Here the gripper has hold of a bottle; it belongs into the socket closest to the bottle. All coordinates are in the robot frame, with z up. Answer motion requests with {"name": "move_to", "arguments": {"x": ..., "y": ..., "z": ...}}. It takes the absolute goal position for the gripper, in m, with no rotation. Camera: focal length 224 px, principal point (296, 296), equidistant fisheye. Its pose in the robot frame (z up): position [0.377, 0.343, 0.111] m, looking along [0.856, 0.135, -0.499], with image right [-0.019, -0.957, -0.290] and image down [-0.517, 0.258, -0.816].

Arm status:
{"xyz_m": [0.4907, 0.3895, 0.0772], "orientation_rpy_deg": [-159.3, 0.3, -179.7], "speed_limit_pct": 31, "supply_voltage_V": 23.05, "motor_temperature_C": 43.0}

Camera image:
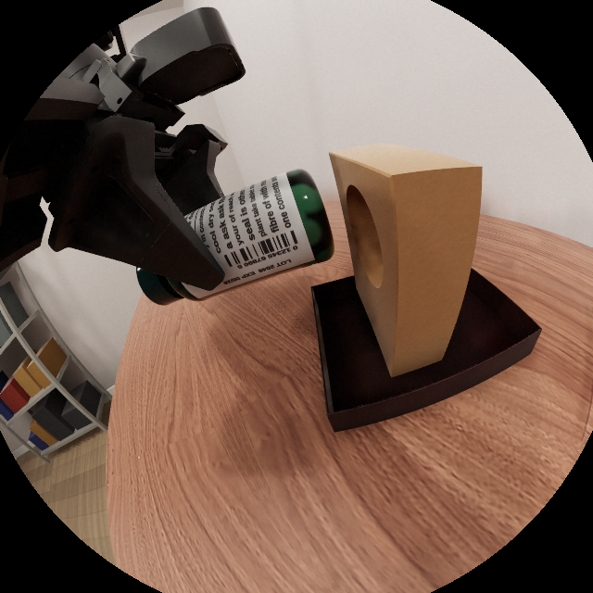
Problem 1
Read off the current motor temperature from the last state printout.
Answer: 43.0 C
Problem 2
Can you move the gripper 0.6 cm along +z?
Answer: {"name": "move_to", "arguments": {"x": 0.4907, "y": 0.3895, "z": 0.0832}}
